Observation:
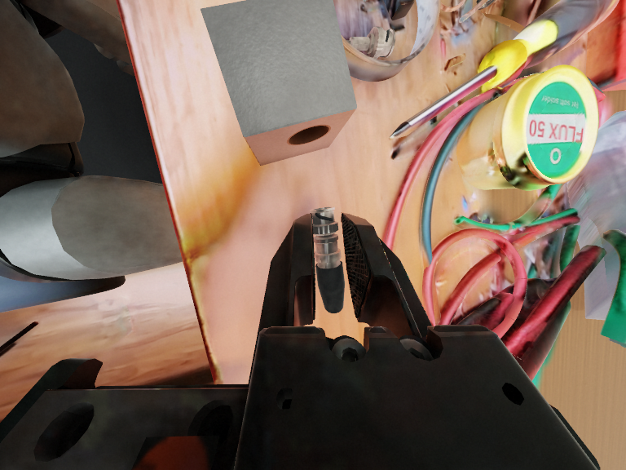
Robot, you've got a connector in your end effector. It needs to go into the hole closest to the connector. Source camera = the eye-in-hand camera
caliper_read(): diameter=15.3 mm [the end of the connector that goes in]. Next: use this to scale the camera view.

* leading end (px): [322, 208]
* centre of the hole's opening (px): [308, 135]
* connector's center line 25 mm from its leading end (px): [327, 253]
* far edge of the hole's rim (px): [310, 141]
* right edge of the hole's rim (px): [329, 129]
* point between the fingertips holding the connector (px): [324, 216]
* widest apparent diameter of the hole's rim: 43 px
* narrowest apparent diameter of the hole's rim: 13 px
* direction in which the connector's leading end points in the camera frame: [-0.13, -0.97, -0.20]
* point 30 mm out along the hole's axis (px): [325, 197]
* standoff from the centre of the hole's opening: 35 mm
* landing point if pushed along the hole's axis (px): [302, 139]
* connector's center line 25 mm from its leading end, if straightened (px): [334, 252]
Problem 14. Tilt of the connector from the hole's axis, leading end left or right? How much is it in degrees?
9.0° right
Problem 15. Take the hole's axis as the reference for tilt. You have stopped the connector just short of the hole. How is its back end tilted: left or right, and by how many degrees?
Left, 9.0°
